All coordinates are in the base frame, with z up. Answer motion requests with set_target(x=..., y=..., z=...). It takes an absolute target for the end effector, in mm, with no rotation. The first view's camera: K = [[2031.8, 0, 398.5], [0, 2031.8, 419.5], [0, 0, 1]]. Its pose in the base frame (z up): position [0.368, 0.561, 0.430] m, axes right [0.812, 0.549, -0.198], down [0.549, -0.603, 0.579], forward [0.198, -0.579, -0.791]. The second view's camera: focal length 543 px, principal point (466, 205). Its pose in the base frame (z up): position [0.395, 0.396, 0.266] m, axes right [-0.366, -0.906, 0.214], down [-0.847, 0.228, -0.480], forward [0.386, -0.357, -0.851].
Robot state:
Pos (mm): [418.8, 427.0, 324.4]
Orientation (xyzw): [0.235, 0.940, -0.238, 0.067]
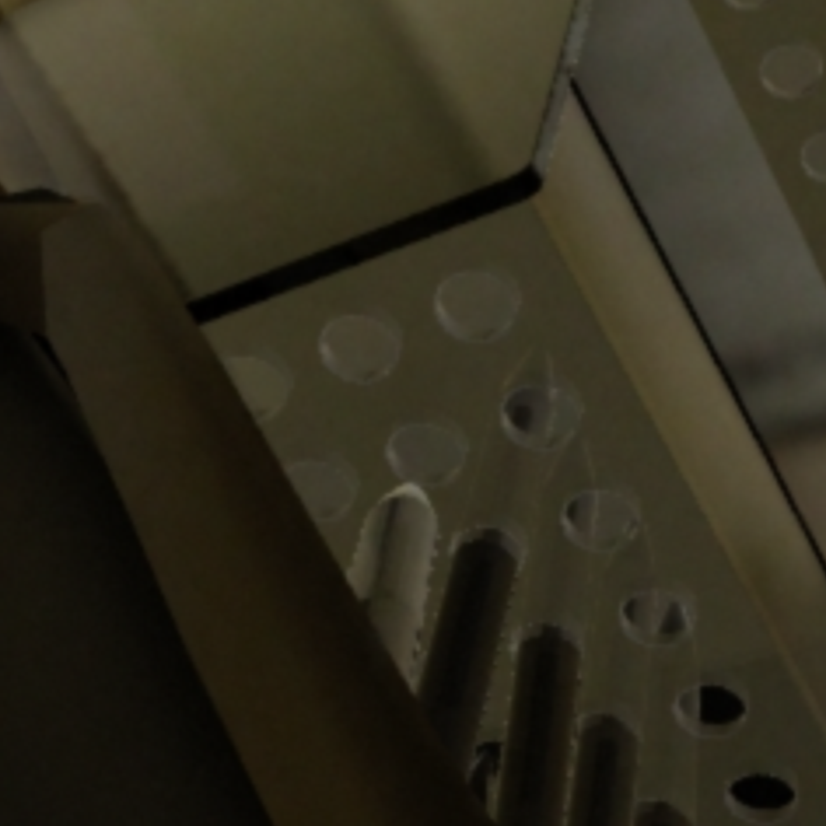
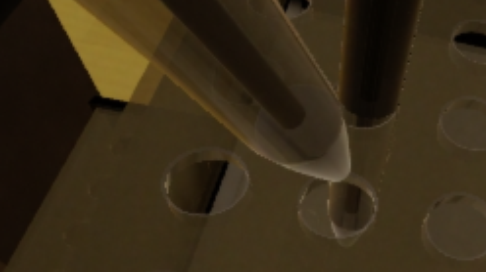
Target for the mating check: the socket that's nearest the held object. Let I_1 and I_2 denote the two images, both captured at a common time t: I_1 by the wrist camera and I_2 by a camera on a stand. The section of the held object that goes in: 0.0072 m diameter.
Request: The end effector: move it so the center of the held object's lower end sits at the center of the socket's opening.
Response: set_target(x=419.2, y=426.9, z=314.5)
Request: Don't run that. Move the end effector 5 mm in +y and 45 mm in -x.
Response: set_target(x=373.8, y=432.0, z=324.4)
